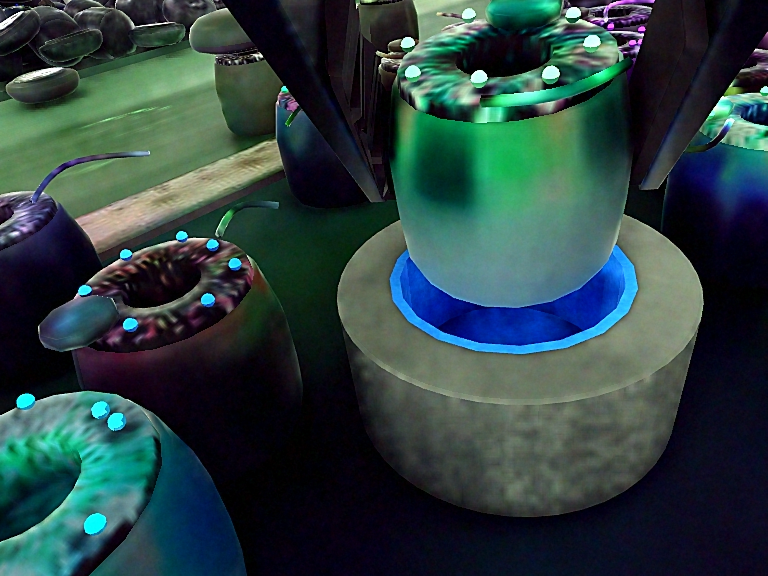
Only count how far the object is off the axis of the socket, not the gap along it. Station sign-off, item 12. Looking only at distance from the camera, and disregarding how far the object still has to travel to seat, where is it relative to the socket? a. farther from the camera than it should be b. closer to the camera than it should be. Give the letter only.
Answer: a
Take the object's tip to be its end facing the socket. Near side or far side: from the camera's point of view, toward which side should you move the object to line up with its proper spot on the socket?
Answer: Near side
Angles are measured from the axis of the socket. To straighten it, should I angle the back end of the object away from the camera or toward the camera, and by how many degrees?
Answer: Away from the camera, 8 degrees
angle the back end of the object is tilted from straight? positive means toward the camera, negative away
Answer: +8°
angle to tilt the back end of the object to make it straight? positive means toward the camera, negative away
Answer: -8°
